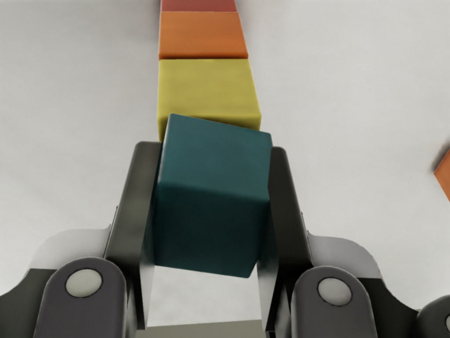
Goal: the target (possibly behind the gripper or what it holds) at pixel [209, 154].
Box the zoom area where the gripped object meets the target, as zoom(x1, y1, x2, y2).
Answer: zoom(130, 70, 370, 310)
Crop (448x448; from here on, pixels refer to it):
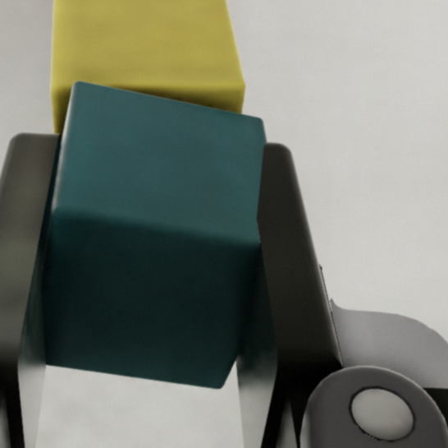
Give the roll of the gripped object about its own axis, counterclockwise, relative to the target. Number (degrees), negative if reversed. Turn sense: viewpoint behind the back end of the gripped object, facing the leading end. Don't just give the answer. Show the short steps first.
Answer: Across its leading end, its midline runs from (58, 155) to (236, 188)
Matched to the target, that would run from (57, 170) to (240, 174)
So it's rolled about 12° clockwise
Answer: -12
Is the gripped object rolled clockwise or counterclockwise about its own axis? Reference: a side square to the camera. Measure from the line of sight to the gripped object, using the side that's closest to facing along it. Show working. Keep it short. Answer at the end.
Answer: Across its leading end, its midline runs from (58, 155) to (236, 188)
Square to the camera, that would run from (57, 171) to (240, 173)
So it's rolled about 13° clockwise
Answer: Clockwise
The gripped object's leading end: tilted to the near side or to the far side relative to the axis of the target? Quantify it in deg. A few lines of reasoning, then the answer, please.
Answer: If it were straight, the gripped object would be seen about 46° from end-on
It's seen about 38° from end-on
Its back end leans 46 - 38 = 8° to the near side, so its leading end points to the far side
Answer: Far side, 8°
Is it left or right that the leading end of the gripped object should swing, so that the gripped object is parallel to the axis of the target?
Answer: Left
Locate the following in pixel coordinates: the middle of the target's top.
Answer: (147, 157)
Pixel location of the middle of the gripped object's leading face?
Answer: (149, 172)
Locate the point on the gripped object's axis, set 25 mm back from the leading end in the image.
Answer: (147, 308)
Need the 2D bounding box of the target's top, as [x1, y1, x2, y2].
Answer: [48, 84, 248, 220]
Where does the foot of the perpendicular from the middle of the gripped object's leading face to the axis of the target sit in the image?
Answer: (148, 171)
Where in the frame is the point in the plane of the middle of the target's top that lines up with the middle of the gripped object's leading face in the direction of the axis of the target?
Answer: (147, 158)
